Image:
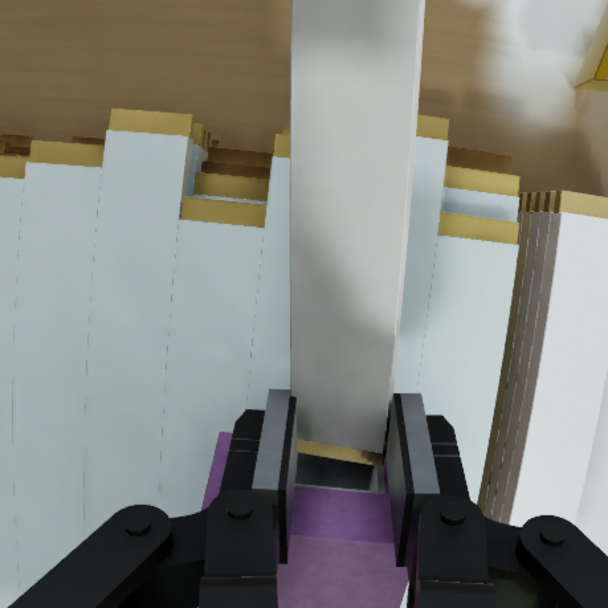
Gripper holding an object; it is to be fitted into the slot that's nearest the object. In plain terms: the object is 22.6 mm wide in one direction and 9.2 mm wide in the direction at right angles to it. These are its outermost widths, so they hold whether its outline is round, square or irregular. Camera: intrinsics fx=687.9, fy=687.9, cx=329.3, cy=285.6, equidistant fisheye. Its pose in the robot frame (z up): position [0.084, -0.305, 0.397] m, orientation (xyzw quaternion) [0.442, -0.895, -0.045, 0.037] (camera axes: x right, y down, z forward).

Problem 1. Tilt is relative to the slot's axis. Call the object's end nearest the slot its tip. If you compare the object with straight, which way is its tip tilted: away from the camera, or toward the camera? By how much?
Away from the camera, 3.5 degrees

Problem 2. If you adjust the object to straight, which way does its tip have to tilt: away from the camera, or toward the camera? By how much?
Toward the camera, 3.5 degrees

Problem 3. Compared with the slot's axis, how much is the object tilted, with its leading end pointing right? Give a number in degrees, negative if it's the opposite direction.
+4.9

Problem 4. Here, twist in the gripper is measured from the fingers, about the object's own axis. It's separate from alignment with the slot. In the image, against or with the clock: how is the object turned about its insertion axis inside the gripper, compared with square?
with the clock

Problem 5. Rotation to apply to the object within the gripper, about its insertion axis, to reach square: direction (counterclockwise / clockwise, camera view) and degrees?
counterclockwise, 11.9°

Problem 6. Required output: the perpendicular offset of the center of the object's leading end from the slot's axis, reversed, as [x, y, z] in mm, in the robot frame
[2.0, 1.9, -0.3]

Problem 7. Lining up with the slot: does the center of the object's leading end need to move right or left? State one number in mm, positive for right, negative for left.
-2.8

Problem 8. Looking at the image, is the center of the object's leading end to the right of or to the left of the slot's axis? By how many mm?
right, 2.8 mm

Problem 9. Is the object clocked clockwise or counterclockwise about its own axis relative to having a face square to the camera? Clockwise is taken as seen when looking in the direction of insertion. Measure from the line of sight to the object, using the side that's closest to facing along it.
clockwise

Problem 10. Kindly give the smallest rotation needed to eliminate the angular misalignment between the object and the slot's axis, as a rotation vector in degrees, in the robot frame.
[3, 1, -5]

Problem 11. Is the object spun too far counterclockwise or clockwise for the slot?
Clockwise

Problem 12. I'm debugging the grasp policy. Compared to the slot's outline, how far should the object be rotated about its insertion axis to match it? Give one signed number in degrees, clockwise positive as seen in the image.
-11.5°
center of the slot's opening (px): (326, 469)
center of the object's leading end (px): (339, 453)
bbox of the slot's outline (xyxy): [272, 447, 378, 491]
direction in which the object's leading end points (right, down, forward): [-0.03, 0.87, 0.50]
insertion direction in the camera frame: [-0.12, 0.89, 0.45]
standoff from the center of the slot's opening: 6.0 mm
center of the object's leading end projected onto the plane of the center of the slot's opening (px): (336, 471)
